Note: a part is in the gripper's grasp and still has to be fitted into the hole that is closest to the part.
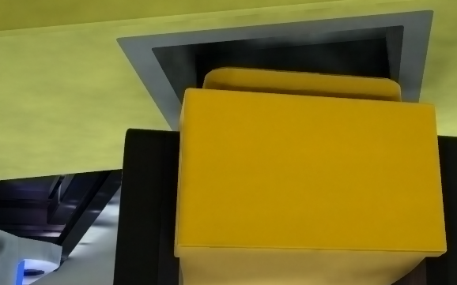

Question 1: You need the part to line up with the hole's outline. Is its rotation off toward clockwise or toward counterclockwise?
It's off toward clockwise.
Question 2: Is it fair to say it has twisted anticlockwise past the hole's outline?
No
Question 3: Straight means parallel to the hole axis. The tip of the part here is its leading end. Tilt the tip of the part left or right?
Left
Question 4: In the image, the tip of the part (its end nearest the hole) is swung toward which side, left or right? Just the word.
right
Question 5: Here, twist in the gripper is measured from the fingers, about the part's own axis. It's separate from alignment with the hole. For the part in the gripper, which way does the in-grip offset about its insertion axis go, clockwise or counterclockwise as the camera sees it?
clockwise
